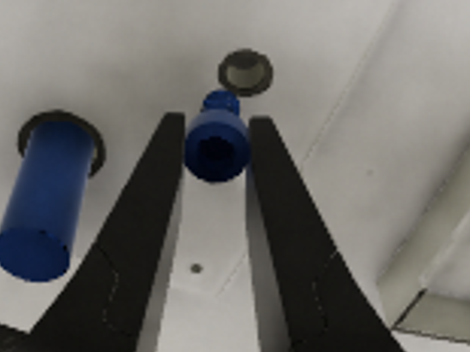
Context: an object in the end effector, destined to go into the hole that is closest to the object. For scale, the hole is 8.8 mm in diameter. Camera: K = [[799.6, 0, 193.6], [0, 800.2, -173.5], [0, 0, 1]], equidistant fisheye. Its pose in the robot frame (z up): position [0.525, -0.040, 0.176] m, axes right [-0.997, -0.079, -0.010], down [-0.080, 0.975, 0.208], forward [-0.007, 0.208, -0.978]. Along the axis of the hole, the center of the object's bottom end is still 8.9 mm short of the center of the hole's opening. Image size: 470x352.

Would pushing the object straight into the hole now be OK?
Not yet. Tilt the object's tail end 3° right and 13° to the far side, pivoting on its leading end. Shift the object 5.9 mm right and 2.7 mm to the near side. Then slide it straight in.

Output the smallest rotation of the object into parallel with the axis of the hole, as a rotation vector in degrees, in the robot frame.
[-13, -5, 0]

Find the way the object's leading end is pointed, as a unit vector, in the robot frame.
[-0.08, 0.22, -0.97]

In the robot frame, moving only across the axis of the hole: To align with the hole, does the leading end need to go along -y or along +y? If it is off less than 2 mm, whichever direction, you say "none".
-y

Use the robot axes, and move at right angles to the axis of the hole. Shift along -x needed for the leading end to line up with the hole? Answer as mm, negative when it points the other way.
5.4

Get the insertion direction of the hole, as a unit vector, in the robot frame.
[0.00, 0.00, -1.00]
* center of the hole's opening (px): (245, 73)
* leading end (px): (221, 106)
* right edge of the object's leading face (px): (240, 105)
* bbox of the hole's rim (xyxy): [226, 57, 264, 90]
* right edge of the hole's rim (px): (265, 72)
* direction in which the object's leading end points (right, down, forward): [0.07, 0.02, 1.00]
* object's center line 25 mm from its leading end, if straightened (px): (223, 172)
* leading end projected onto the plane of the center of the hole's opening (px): (220, 85)
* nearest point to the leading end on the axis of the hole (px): (247, 93)
